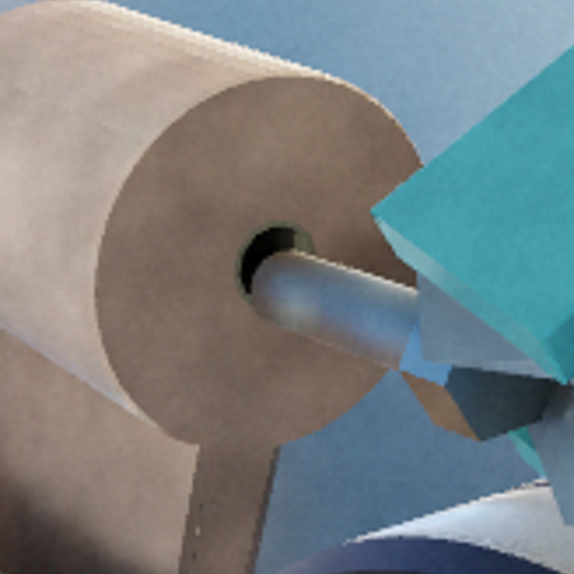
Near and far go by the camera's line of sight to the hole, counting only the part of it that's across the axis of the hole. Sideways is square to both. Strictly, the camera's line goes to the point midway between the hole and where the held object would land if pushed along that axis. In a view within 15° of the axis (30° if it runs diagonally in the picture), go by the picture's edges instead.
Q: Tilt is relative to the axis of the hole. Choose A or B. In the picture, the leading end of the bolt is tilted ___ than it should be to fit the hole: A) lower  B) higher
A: A
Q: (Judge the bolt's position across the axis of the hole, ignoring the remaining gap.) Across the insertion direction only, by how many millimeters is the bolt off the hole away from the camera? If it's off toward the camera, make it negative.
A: -2.4 mm
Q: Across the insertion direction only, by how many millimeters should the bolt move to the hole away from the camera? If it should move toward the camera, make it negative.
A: +2.4 mm
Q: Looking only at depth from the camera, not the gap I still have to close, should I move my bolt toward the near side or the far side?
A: Toward the far side.
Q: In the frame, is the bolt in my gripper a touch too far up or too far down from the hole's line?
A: down
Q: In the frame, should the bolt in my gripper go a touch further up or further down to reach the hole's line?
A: up
